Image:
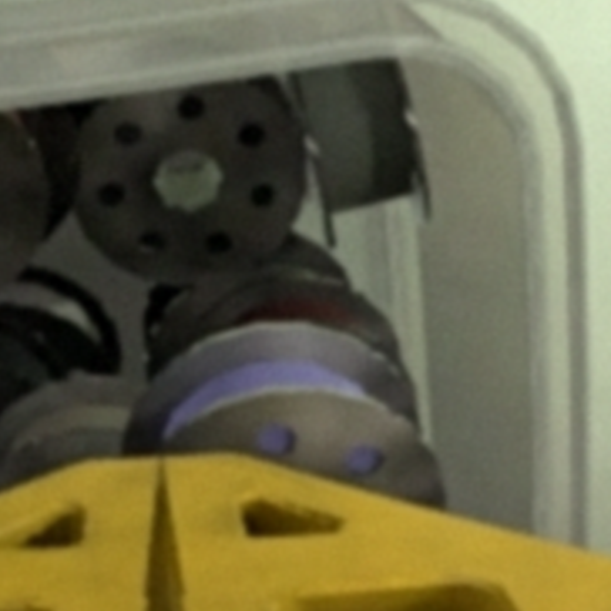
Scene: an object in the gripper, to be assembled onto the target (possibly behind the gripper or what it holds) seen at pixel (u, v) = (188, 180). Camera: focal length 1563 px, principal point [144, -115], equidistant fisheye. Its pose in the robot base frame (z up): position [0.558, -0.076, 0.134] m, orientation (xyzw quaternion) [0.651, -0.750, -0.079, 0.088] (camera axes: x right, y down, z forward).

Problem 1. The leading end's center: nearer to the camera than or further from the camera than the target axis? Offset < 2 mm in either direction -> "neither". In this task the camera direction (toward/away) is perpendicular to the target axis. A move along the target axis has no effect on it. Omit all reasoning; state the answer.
further

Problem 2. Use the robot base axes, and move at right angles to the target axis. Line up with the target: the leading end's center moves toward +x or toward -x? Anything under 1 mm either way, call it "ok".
+x

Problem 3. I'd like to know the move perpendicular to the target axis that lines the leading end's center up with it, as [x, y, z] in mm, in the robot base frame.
[6.3, 3.1, 0.0]

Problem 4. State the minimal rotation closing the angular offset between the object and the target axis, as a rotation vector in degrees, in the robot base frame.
[-1, -1, 0]

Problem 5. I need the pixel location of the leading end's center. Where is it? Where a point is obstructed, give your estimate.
[271, 453]

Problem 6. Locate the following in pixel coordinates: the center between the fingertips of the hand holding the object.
[164, 523]

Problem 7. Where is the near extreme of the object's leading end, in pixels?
[251, 324]

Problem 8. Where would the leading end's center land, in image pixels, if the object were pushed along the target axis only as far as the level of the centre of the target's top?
[232, 238]
